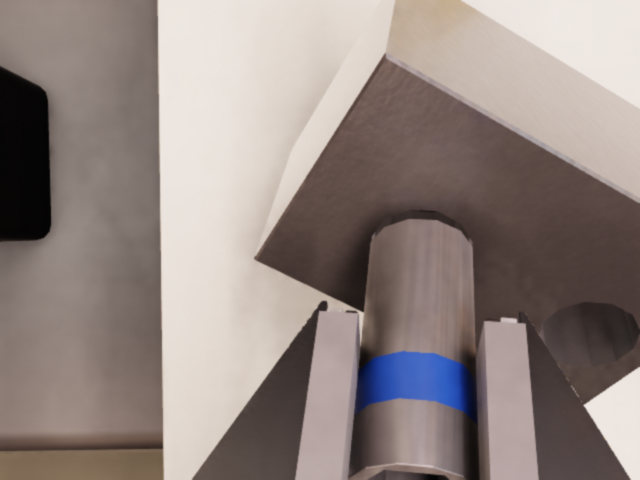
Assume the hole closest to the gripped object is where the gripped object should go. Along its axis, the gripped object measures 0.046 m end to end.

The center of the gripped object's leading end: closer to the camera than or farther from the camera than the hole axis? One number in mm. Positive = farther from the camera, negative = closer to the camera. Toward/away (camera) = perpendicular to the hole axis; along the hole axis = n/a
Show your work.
Leading end at (420, 251), hole at (420, 249)
Gap along the axis ≈ 6.1 mm
Pushed straight in, it lands at (421, 231)
Its miss has a component of 18.1 px closer to the camera
Scale that way ≈ 3.84 px/mm
Offset = 18.1 / 3.84 = 4.7 mm
Final answer: -4.7
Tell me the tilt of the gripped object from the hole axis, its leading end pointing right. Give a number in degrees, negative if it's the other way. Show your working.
Leading end at (420, 251)
30 mm back along its center line: (415, 393)
If it were straight, that would be at (413, 375)
The difference has a component of 3.9 px right
At about 6.31 px/mm, that's 3.9 / 6.31 = 0.6 mm
Its back end leans asin(0.6 / 30) = 1° that way, so its leading end points left
Final answer: -1
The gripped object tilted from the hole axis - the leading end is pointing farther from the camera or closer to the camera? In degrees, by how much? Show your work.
If it were straight, the gripped object would be seen about 41° from end-on
It's seen about 50° from end-on
Its back end leans 50 - 41 = 9° farther from the camera, so its leading end points closer to the camera
Final answer: 9 degrees closer
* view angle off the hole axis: 40 degrees
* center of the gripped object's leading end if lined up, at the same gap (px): (419, 270)
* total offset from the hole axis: 4.7 mm
